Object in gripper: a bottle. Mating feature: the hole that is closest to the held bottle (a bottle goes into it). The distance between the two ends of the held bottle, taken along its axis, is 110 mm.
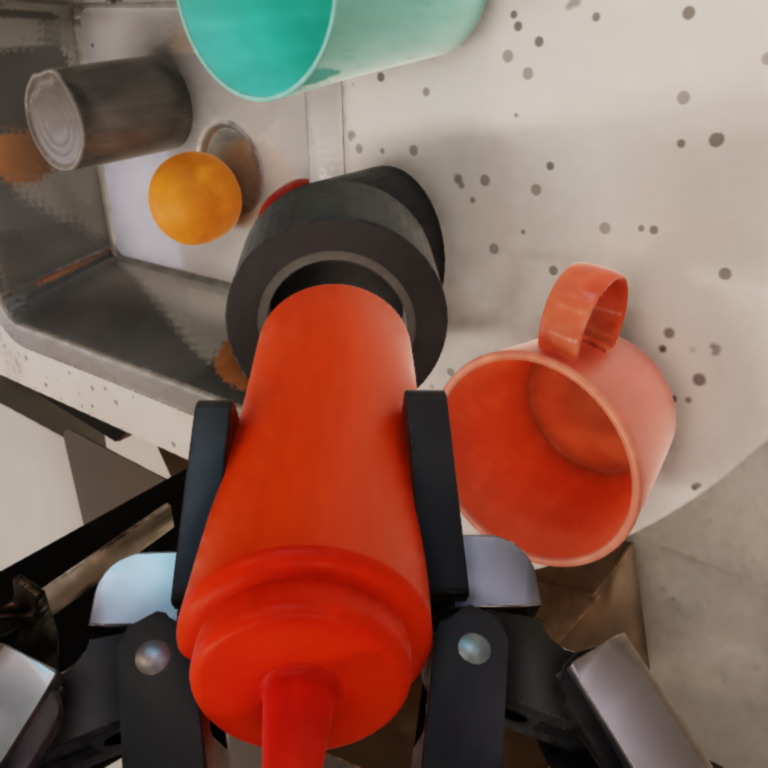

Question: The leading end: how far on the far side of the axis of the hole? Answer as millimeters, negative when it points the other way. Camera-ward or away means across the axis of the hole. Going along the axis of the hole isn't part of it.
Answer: -5.9

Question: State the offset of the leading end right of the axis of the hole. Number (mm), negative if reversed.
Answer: -0.4

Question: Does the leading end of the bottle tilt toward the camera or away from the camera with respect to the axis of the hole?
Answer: Toward

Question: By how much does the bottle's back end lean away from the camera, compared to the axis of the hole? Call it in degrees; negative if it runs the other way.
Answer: 4

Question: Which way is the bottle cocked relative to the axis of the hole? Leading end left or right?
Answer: Left
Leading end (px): (335, 349)
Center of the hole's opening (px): (337, 325)
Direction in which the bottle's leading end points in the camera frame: [-0.07, -0.53, 0.84]
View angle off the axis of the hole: 24°
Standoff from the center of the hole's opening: 26.1 mm
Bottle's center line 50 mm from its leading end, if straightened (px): (333, 476)
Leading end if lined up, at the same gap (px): (336, 372)
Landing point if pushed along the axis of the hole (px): (335, 304)
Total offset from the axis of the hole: 5.9 mm
